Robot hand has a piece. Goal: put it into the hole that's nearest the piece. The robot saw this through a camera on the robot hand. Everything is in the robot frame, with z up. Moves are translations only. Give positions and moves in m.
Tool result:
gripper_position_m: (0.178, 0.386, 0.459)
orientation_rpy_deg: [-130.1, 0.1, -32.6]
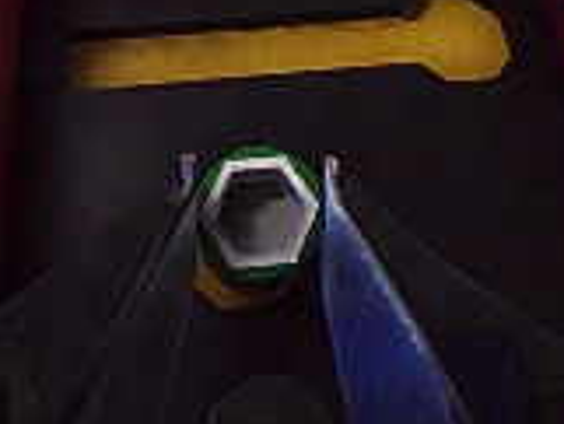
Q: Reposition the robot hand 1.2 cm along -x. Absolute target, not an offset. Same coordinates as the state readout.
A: (0.166, 0.386, 0.459)
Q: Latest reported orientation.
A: [-130.1, 0.1, -32.6]
